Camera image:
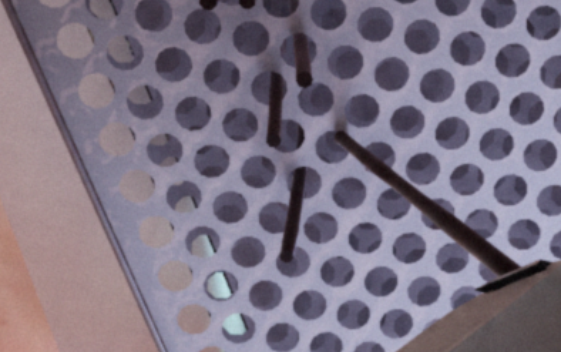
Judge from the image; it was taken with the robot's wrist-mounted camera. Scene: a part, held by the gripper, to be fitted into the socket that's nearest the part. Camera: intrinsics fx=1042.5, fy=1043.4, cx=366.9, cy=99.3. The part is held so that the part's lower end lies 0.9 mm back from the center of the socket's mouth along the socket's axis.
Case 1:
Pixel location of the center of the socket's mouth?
(332, 147)

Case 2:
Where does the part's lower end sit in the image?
(340, 137)

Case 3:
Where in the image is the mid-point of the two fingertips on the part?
(543, 252)

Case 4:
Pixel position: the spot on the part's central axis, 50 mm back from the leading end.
(405, 189)

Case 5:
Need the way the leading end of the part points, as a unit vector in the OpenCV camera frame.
[-0.26, -0.15, 0.95]

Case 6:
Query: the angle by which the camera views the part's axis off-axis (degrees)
17 degrees

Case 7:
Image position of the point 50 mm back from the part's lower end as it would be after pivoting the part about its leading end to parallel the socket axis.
(355, 225)

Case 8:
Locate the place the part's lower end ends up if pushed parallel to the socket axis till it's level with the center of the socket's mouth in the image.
(340, 136)

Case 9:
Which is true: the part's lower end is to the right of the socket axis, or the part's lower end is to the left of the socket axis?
Right

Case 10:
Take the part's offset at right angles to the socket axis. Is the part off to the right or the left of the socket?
It's off to the right.

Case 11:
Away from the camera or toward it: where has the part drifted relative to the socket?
Toward it

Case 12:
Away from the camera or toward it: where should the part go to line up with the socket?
Away from it

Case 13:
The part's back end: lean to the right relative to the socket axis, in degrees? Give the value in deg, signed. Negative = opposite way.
+12

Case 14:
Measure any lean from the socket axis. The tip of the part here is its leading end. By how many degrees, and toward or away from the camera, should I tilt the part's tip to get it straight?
6 degrees, toward the camera.

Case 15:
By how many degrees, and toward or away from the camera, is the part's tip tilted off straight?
6 degrees, away from the camera.
